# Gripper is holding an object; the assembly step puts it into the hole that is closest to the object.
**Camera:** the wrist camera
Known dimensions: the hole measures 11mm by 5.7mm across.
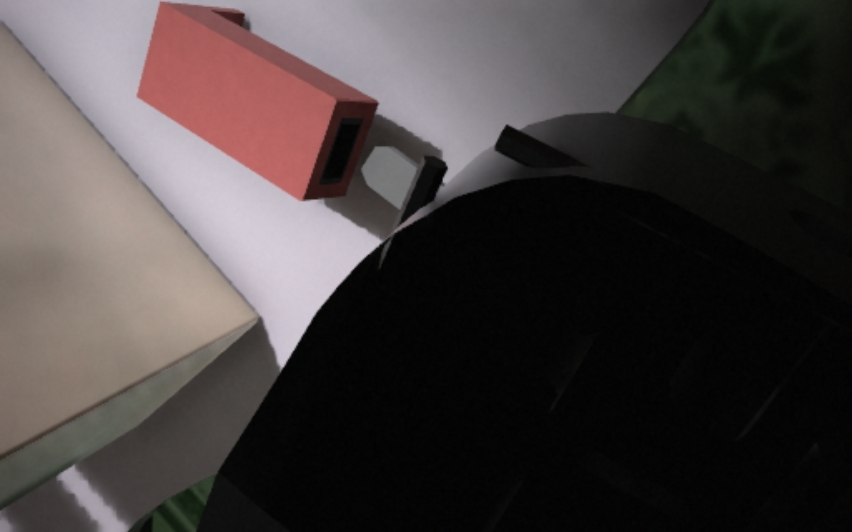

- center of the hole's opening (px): (341, 151)
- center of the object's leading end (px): (370, 158)
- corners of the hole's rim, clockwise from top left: (341, 123), (360, 124), (340, 177), (322, 179)
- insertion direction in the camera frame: [-0.78, -0.49, 0.39]
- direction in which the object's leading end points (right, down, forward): [-0.75, -0.59, 0.31]
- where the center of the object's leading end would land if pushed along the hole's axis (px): (345, 143)
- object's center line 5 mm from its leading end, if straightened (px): (391, 170)
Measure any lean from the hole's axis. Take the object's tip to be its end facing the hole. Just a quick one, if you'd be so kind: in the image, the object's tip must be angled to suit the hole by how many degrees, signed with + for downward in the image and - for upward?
+6°
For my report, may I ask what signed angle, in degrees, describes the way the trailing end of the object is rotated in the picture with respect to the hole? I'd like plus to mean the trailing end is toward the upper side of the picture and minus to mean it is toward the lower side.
-6°
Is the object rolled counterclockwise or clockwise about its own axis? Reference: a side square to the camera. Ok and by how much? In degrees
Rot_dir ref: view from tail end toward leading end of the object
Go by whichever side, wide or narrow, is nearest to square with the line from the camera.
18° counterclockwise
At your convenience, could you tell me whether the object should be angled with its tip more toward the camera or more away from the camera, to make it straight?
Away
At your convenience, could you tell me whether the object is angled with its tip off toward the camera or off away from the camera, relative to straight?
Toward
